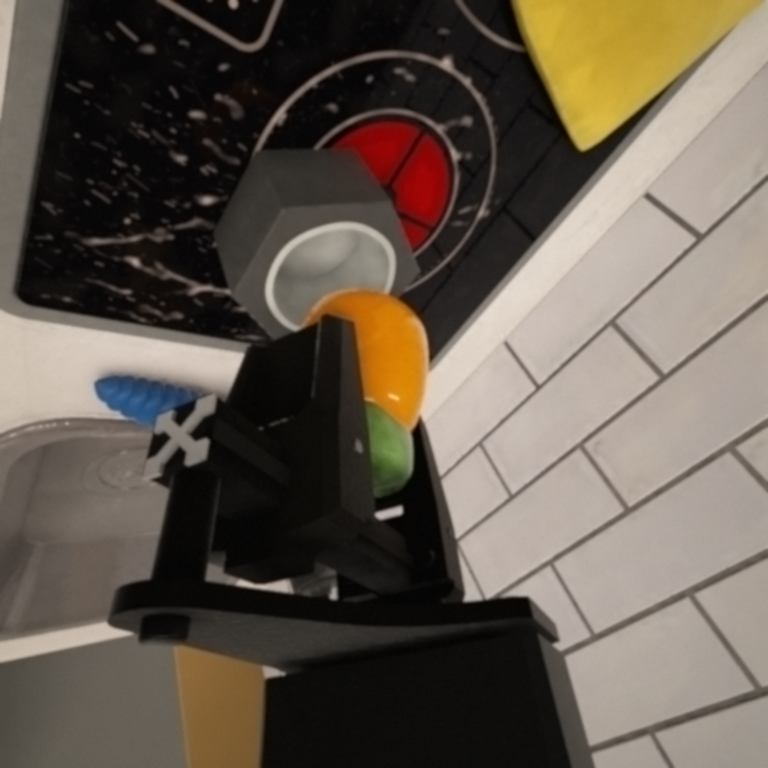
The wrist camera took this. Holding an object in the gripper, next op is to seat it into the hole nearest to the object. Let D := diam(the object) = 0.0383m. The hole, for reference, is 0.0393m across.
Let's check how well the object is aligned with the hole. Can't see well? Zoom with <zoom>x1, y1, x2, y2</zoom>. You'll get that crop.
<zoom>180, 170, 490, 480</zoom>
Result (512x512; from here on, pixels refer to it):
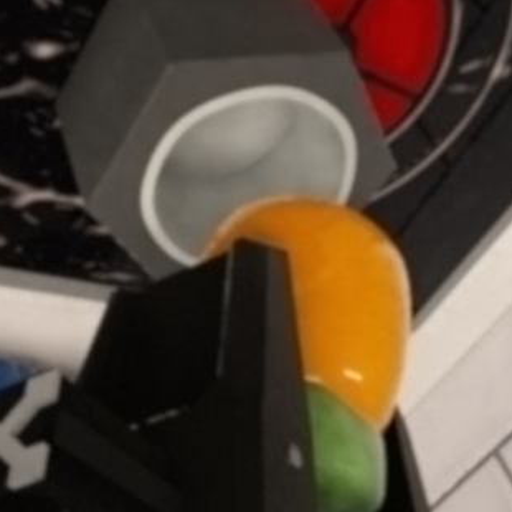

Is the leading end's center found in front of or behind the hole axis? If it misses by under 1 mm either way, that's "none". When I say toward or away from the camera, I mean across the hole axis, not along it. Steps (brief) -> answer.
Leading end at (307,250), hole at (252,188)
Gap along the axis ≈ 22.3 mm
Pushed straight in, it lands at (266,171)
Its miss has a component of 8.1 px toward the viewer
Scale that way ≈ 3.95 px/mm
Offset = 8.1 / 3.95 = 2.1 mm
Answer: In front

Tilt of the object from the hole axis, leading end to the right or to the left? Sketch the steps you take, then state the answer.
Leading end at (307,250)
10 mm back along its center line: (299,296)
If it were straight, that would be at (328,290)
The difference has a component of 28.4 px to the left
At about 5.95 px/mm, that's 28.4 / 5.95 = 4.8 mm
Its back end leans asin(4.8 / 10) = 29° that way, so its leading end points to the right
Answer: Right
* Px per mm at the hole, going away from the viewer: 3.9
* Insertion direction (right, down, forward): [-0.37, -0.74, 0.56]
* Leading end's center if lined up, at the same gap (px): (291,267)
